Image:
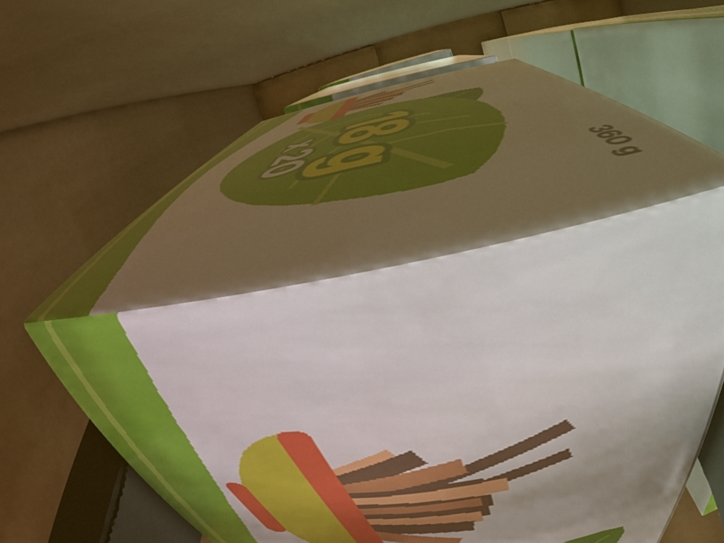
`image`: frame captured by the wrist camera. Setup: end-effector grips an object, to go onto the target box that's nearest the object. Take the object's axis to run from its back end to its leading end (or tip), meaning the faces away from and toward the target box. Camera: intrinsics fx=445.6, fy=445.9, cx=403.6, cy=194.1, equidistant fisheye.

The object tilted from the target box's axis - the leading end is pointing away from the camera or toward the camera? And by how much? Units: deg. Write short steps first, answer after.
If it were straight, the object would be seen about 32° from end-on
It's seen about 36° from end-on
Its back end leans 36 - 32 = 4° away from the camera, so its leading end points toward the camera
Answer: toward, 4°
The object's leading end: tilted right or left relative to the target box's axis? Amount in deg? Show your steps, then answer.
Leading end at (440, 301)
50 mm back along its center line: (449, 423)
If it were straight, that would be at (455, 412)
The difference has a component of 7.7 px left
At about 4.34 px/mm, that's 7.7 / 4.34 = 1.8 mm
Its back end leans asin(1.8 / 50) = 2° that way, so its leading end points right
Answer: right, 2°
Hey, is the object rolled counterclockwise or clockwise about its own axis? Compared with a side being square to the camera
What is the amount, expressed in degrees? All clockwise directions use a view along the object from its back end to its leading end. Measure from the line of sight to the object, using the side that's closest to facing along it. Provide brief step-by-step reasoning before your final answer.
Across its leading end, its midline runs from (334, 320) to (548, 277)
Square to the camera, that would run from (331, 309) to (548, 289)
So it's rolled about 8° counterclockwise
Answer: counterclockwise, 8°
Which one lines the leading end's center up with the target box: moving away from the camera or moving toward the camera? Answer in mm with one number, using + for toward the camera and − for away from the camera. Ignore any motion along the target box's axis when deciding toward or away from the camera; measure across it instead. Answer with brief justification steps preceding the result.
Leading end at (440, 301), target box at (435, 271)
Gap along the axis ≈ 19.5 mm
Pushed straight on, it lands at (435, 273)
Its miss has a component of 1.5 px away from the camera
Scale that way ≈ 2.43 px/mm
Offset = 1.5 / 2.43 = 0.6 mm
Answer: 0.6
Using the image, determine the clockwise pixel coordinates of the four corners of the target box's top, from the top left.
(281, 107), (497, 54), (546, 386), (388, 419)
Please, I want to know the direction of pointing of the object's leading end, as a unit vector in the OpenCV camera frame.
[0.02, -0.38, 0.93]
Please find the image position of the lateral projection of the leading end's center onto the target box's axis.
(439, 299)
